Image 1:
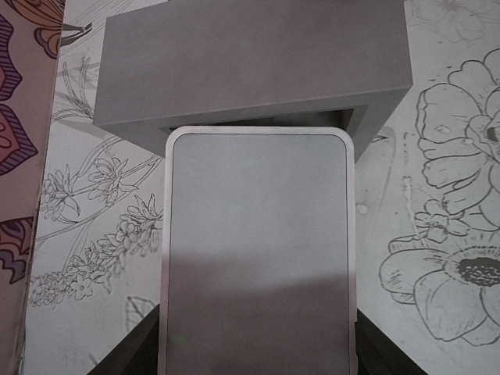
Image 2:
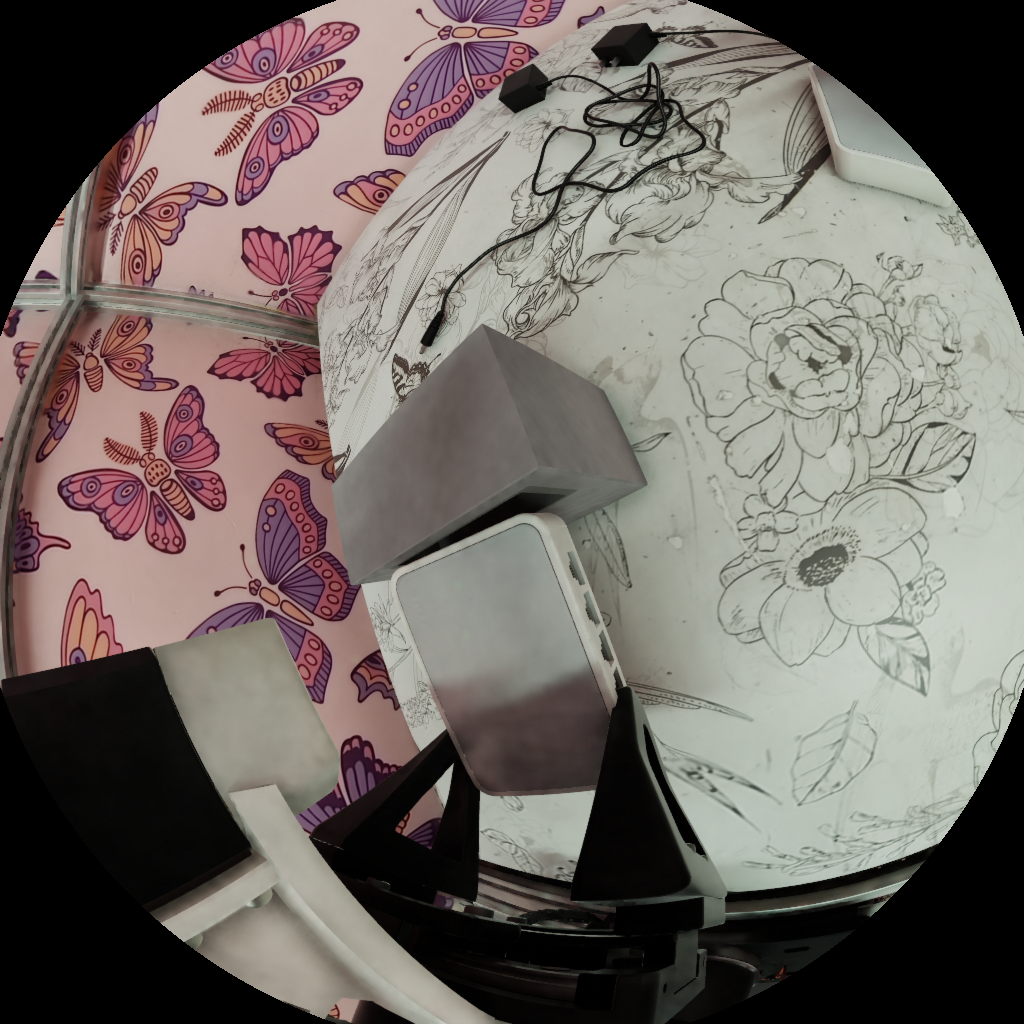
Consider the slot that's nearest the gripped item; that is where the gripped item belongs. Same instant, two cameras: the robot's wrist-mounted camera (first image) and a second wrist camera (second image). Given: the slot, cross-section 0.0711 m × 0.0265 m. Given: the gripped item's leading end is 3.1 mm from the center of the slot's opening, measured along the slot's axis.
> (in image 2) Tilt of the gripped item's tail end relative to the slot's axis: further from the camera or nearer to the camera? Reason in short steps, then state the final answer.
Leading end at (467, 542)
50 mm back along its center line: (516, 671)
If it were straight, that would be at (511, 676)
The difference has a component of 1.9 px further from the camera
At about 0.46 px/mm, that's 1.9 / 0.46 = 4.1 mm
Its tail end leans asin(4.1 / 50) = 5° that way, so its leading end points nearer to the camera
Answer: Further
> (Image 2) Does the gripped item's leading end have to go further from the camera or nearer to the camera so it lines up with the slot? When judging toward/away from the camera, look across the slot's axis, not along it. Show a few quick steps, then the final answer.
Image 2: leading end at (467, 542), slot at (473, 534)
Image 1: leading end at (258, 134), slot at (259, 133)
Let g be the gap along the axis, d the offset away from image 2's camera, and s the offset to the right in image 2
s ≈ -3.1 mm
In image 2 it looks 2.0 mm out along the axis: 0.98 g + 0.22 d = 2.0
In image 1 it looks -0.2 mm across the axis (right is positive): -0.53 d + 0.85 s = -0.2
Solving: g = 3.1 mm, d = -4.6 mm
Answer: Further
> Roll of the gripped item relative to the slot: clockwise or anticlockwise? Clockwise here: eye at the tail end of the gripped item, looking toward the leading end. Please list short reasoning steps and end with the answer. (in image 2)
Across its leading end, its midline runs from (408, 568) to (541, 509)
Matched to the slot, that would run from (421, 565) to (530, 510)
So it's rolled about 14° clockwise
Answer: Clockwise
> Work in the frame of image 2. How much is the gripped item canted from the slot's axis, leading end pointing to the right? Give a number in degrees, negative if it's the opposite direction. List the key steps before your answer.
Leading end at (467, 542)
50 mm back along its center line: (516, 671)
If it were straight, that would be at (511, 676)
The difference has a component of 6.9 px to the right
At about 2.85 px/mm, that's 6.9 / 2.85 = 2.4 mm
Its tail end leans asin(2.4 / 50) = 3° that way, so its leading end points to the left
Answer: -3
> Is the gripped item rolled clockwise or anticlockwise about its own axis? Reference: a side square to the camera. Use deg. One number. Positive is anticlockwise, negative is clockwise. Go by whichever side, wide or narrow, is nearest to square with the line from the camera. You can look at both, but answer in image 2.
31
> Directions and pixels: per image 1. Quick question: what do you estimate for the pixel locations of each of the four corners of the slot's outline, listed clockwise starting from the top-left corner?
(168, 128), (354, 108), (343, 137), (198, 149)
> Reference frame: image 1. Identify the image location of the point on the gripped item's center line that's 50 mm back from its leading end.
(257, 261)
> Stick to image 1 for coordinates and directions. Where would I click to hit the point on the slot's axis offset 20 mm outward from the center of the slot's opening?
(258, 178)
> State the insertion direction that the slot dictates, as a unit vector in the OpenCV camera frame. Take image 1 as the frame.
[0.01, -0.99, 0.17]
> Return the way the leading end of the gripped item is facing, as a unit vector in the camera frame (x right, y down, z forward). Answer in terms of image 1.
[0.01, -1.00, 0.07]
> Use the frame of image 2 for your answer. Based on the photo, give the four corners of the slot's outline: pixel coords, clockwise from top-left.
(396, 566), (521, 492), (568, 494), (444, 560)
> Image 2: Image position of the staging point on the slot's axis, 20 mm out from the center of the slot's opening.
(490, 585)
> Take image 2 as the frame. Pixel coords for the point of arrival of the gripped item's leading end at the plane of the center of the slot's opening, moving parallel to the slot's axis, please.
(464, 534)
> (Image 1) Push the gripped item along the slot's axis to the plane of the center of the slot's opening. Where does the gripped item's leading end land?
(258, 127)
